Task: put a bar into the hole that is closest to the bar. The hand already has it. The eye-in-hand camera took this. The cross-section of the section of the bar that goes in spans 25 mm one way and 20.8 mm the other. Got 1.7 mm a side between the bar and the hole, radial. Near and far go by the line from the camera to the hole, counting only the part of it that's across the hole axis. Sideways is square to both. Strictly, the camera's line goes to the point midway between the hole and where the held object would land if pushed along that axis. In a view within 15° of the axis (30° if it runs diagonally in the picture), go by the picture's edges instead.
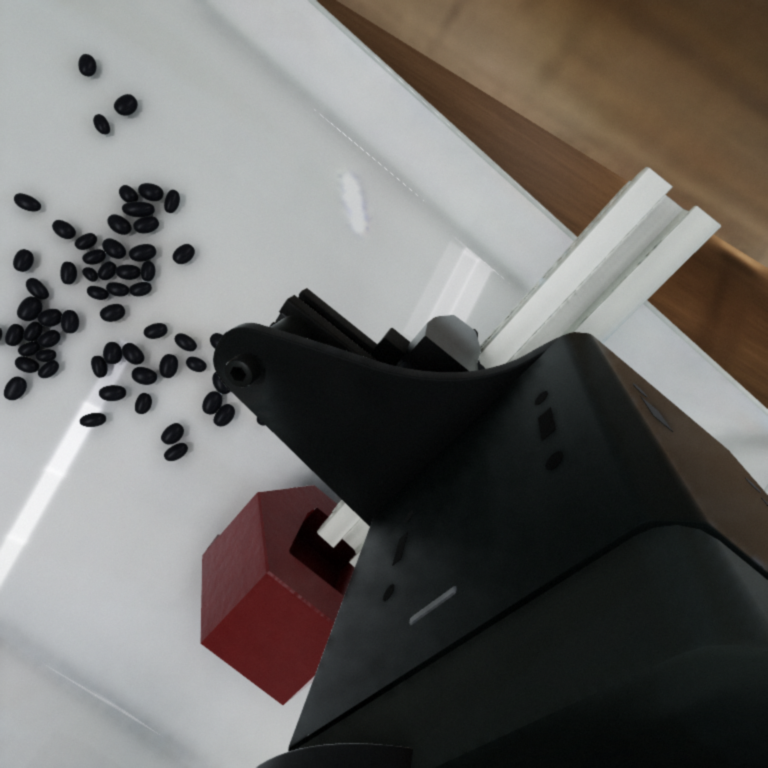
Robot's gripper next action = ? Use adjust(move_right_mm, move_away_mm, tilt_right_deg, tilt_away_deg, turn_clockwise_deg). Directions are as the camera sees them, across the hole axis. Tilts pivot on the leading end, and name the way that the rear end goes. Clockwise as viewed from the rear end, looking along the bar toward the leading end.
adjust(-2.5, -2.3, 1, 5, -8)
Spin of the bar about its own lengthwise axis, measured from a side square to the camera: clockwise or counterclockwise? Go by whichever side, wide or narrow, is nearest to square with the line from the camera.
Counterclockwise
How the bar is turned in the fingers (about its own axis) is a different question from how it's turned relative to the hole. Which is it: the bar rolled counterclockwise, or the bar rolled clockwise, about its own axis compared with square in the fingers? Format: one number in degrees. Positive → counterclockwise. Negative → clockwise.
-9
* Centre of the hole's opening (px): (330, 548)
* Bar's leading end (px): (354, 536)
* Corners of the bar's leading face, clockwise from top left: (343, 497), (388, 537), (367, 582), (314, 534)
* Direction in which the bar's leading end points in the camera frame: [-0.61, 0.73, 0.31]
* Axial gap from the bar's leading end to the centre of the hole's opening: 0.0079 m
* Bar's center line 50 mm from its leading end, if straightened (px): (462, 425)
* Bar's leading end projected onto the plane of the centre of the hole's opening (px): (338, 551)
